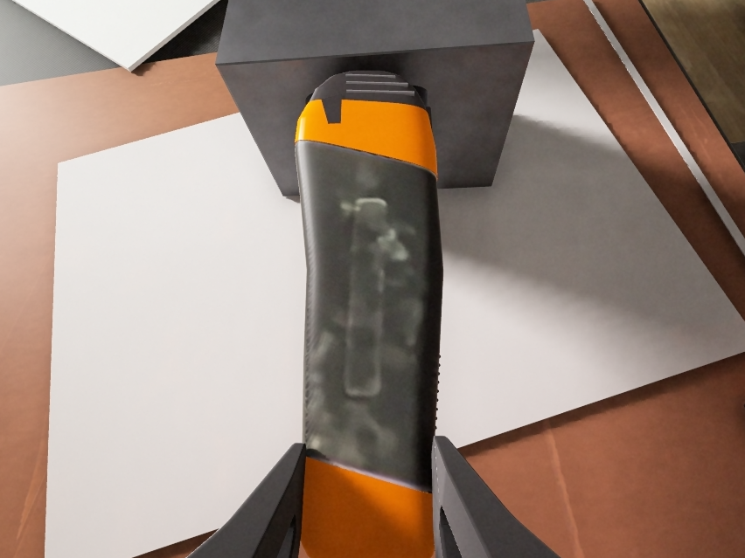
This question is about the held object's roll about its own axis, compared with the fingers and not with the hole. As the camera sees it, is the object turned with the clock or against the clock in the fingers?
against
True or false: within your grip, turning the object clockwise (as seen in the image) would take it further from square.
False
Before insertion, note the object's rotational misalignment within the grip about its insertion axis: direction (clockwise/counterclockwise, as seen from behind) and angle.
Counterclockwise, 2°
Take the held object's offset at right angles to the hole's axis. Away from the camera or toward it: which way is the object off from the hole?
toward
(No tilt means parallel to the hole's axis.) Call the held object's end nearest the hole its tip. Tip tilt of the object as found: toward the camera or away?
As found, the tip is tilted 5° toward the camera.
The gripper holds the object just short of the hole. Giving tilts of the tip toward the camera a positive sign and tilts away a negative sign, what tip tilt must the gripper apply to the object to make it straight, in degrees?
-5°
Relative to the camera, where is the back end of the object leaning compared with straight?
Away from the camera
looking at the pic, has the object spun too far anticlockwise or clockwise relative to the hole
clockwise
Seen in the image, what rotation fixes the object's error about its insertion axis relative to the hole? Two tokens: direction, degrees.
anticlockwise 4
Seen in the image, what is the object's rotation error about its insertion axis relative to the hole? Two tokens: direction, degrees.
clockwise 4
